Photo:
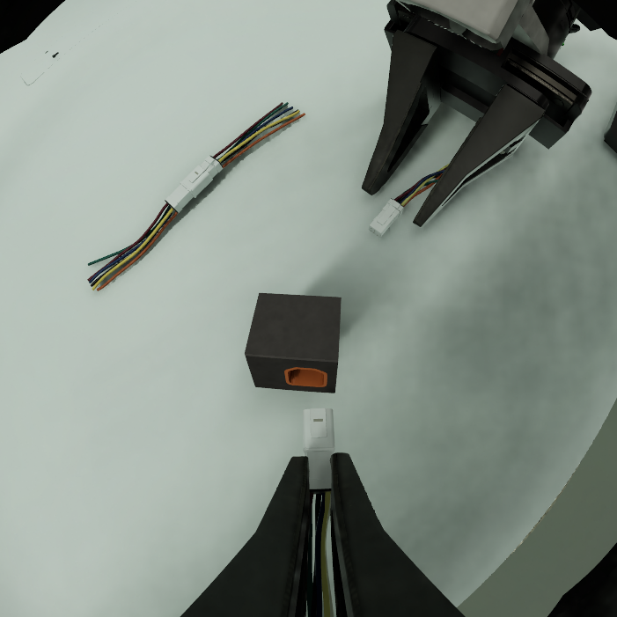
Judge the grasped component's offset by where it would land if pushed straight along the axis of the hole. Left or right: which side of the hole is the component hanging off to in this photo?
right
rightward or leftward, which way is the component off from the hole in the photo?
rightward
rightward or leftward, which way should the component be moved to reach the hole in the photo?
leftward
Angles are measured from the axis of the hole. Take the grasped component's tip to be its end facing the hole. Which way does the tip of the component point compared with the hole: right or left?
Left
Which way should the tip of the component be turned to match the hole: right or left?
Right
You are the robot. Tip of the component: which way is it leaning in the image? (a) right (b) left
b
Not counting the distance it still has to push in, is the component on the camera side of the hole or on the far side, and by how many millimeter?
On the far side, 5.9 mm.
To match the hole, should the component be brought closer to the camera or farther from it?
Closer
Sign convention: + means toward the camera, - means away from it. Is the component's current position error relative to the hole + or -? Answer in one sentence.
The error is -.
